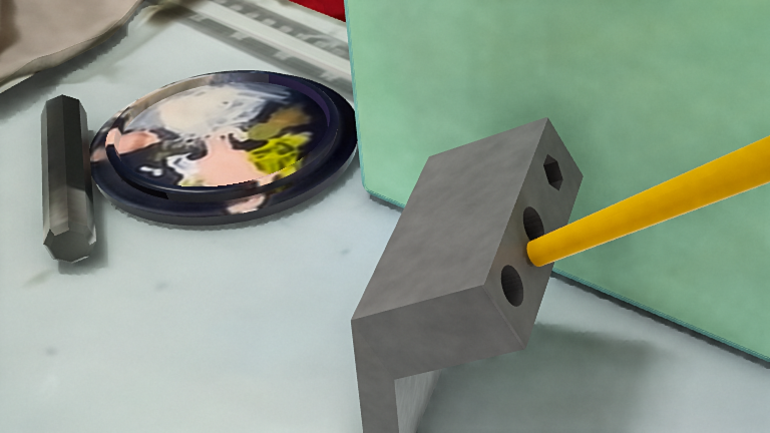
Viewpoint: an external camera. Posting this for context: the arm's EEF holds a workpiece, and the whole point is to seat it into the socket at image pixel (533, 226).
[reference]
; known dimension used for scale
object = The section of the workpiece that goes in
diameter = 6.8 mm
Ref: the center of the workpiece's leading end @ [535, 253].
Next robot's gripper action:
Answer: Tilt the workpiece's rear end 6° toward the bottom of the picture and 3° further from the camera, pivoting on its leading end. Shift the workpiece 6.2 mm toward the top of the picture and 5.9 mm further from the camera. Then guide it straight in.
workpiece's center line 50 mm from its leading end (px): [727, 176]
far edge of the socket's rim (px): [542, 224]
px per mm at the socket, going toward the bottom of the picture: 4.3
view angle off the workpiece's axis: 60°
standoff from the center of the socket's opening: 1.4 mm
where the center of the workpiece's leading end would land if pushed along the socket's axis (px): [530, 255]
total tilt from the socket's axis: 6°
